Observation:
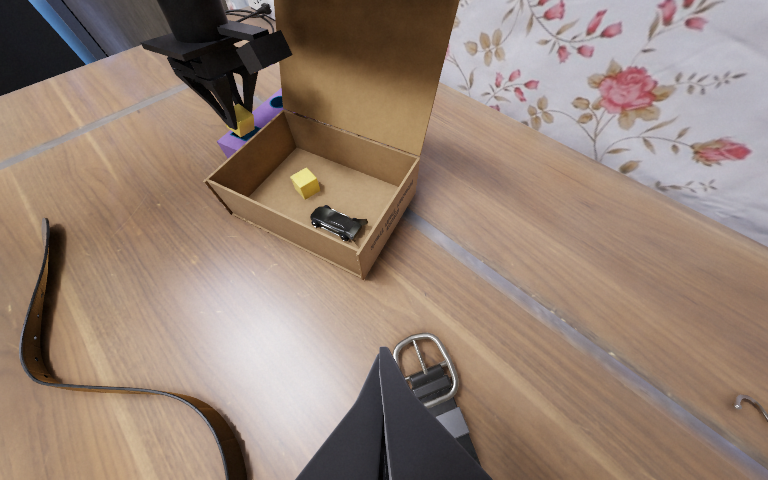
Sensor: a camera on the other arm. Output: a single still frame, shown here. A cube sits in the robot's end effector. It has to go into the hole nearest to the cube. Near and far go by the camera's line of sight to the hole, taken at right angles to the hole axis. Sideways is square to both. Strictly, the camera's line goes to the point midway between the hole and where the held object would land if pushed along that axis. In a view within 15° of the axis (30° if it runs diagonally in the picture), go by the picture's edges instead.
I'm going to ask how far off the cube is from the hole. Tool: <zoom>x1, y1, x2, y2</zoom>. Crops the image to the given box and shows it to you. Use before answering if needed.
<zoom>190, 90, 290, 190</zoom>
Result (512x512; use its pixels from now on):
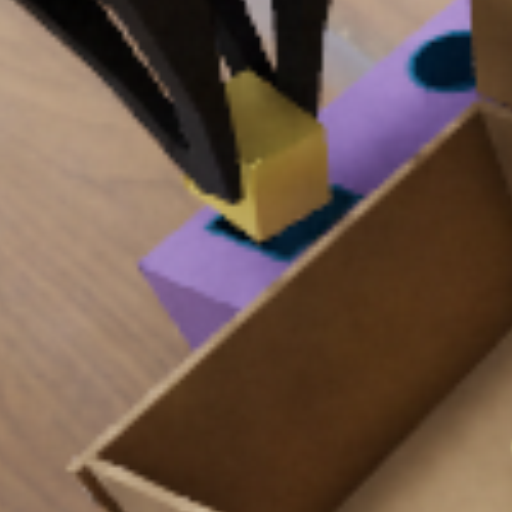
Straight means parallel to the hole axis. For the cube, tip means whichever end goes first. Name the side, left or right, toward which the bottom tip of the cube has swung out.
left
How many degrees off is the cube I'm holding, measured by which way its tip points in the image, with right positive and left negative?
-16°
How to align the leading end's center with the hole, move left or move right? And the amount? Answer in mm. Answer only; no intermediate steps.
Right, 4 mm
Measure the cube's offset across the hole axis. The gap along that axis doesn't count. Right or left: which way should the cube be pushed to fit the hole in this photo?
It should be pushed to the right.
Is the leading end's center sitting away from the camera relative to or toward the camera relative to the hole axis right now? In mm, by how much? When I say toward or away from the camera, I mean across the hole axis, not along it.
Can't tell exactly from this view: probably between 3 mm toward and 7 mm away. I'd look again from closer, or from another side.
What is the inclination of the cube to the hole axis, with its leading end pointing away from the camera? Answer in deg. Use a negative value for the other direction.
12
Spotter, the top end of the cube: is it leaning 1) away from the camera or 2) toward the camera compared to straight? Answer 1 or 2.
2
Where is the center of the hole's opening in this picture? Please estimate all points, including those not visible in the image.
(283, 212)
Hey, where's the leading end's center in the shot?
(259, 194)
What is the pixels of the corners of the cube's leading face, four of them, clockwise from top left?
(182, 187), (257, 147), (332, 202), (260, 244)
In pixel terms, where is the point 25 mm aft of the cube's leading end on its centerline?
(250, 118)
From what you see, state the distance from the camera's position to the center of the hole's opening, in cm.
46.7 cm
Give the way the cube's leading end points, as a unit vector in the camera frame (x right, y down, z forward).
[-0.34, 0.45, 0.83]
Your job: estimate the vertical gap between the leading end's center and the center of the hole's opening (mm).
8 mm
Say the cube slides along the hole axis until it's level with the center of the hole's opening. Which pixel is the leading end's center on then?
(272, 220)
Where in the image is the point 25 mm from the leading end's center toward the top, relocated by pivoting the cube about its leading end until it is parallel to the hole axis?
(214, 112)
